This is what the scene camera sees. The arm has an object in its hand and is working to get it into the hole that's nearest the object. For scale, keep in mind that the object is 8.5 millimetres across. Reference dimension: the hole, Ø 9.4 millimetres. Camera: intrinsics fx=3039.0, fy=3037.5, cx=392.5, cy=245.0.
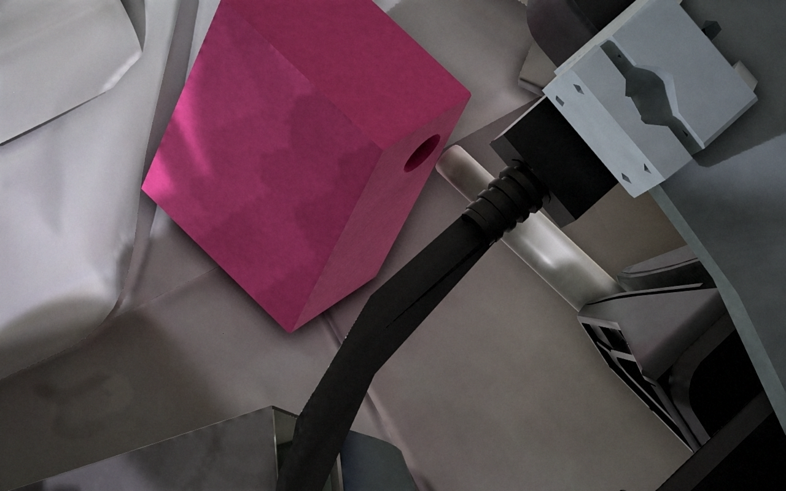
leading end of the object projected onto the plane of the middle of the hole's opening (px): (436, 147)
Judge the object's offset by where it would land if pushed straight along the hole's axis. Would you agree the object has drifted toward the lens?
No
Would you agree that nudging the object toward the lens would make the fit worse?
No
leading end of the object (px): (445, 155)
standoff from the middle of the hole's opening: 2.5 mm
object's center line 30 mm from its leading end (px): (562, 264)
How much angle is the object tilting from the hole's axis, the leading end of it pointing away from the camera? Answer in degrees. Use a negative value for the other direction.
1
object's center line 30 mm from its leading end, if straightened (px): (561, 265)
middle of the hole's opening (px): (422, 153)
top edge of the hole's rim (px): (439, 134)
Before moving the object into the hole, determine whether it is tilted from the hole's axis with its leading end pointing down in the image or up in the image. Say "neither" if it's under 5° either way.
neither
